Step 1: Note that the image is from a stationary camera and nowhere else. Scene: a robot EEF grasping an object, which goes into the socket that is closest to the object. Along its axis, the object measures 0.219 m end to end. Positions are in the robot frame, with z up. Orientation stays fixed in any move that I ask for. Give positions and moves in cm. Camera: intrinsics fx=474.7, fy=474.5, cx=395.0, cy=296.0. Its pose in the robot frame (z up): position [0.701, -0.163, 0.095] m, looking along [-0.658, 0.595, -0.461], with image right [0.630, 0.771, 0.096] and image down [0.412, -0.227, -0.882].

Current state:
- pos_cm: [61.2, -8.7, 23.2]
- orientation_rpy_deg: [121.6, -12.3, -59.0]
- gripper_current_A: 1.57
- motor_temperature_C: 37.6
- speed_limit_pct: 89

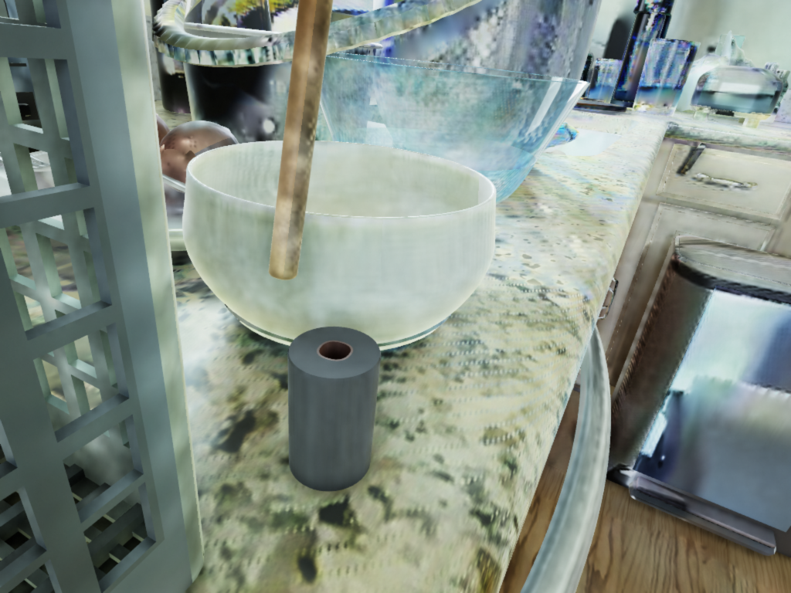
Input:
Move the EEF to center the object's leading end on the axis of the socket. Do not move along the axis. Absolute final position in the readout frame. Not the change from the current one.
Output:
[61.3, -7.5, 23.2]
